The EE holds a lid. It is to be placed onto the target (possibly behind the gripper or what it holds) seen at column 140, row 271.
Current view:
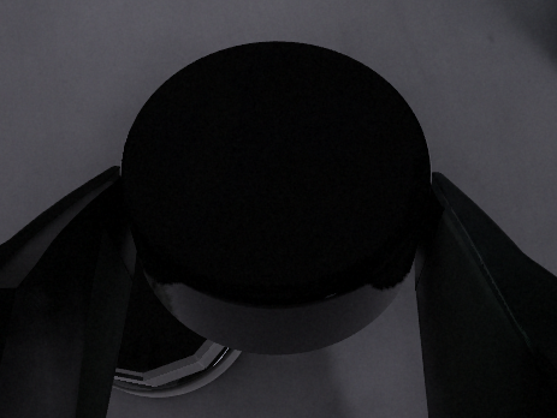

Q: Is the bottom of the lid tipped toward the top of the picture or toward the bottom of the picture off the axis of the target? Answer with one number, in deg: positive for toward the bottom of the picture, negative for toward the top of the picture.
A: 15
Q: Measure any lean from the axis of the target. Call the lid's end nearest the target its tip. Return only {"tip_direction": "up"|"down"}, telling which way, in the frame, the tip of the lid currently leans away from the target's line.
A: {"tip_direction": "down"}
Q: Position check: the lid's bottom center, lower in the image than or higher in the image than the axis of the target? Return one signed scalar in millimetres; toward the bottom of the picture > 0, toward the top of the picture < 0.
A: -3.6
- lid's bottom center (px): [276, 218]
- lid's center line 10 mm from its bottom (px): [276, 187]
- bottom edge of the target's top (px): [134, 380]
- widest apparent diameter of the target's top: 213 px
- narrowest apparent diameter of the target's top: 200 px
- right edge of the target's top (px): [244, 271]
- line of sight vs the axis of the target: 14 degrees
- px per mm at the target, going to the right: 5.3
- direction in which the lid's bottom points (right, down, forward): [0.00, 0.56, 0.83]
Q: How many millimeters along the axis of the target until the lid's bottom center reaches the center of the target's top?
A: Unclear when looking along the axis: roughly 14 to 33 mm. A side view would help.
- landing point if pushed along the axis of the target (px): [279, 252]
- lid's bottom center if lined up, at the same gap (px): [114, 241]
